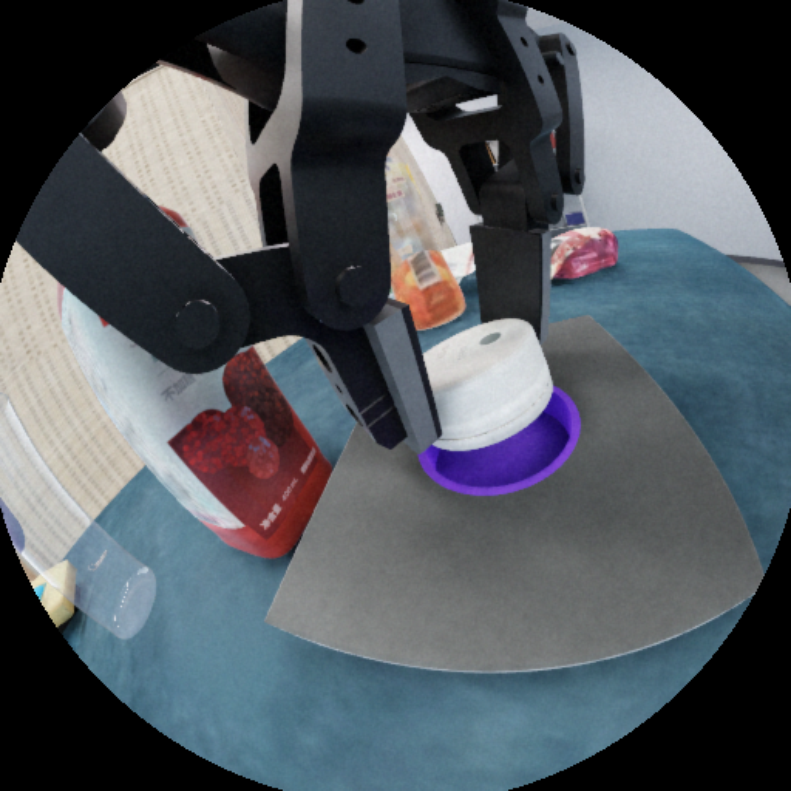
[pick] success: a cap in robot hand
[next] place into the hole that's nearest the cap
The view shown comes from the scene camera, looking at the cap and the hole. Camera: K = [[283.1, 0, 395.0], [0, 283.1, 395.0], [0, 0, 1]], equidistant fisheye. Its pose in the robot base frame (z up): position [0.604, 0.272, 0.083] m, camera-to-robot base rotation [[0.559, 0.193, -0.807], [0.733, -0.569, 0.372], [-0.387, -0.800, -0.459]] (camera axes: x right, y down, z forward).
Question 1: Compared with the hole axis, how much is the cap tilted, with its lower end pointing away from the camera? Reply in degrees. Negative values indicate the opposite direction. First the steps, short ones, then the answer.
Lower end at [486, 403]
10 mm back along its center line: [473, 374]
If it were straight, that would be at [478, 374]
The difference has a component of 2.0 px further from the camera
At about 1.78 px/mm, that's 2.0 / 1.78 = 1.1 mm
Its upper end leans asin(1.1 / 10) = 6° that way, so its lower end points nearer to the camera
=> -6
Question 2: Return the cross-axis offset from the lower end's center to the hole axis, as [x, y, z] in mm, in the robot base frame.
[5.4, -3.7, 0.0]
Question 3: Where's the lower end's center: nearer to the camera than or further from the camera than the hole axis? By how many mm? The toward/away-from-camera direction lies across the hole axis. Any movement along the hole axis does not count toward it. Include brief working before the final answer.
Lower end at [486, 403], hole at [496, 425]
Gap along the axis ≈ 3.7 mm
Pushed straight in, it lands at [489, 412]
Its miss has a component of 13.9 px further from the camera
Scale that way ≈ 2.16 px/mm
Offset = 13.9 / 2.16 = 6.4 mm
=> 6.4 mm further
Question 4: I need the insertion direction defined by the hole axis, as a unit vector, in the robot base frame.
[0.00, 0.00, -1.00]
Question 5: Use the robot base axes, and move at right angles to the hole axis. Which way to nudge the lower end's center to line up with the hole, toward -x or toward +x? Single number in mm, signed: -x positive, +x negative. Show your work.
Move to the right ≈ 1.2 mm, along [0.70, 0.71, 0.00]
Move further from the camera ≈ -6.4 mm, along [-0.71, 0.70, 0.00]
x: 1.2 × 0.7 + -6.4 × -0.71 = 5.4 mm
=> -5.4
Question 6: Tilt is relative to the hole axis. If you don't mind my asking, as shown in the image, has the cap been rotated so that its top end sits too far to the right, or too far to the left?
Its top end sits 8° too far to the left.
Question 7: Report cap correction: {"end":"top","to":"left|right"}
{"end":"top","to":"right"}
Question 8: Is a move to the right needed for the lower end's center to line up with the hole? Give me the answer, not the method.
Yes
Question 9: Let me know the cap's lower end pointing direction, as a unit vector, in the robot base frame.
[0.18, 0.01, -0.98]
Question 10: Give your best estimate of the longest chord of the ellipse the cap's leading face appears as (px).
138
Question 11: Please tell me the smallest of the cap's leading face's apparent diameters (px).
69
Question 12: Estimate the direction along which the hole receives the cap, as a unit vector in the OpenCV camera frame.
[0.39, 0.80, 0.46]
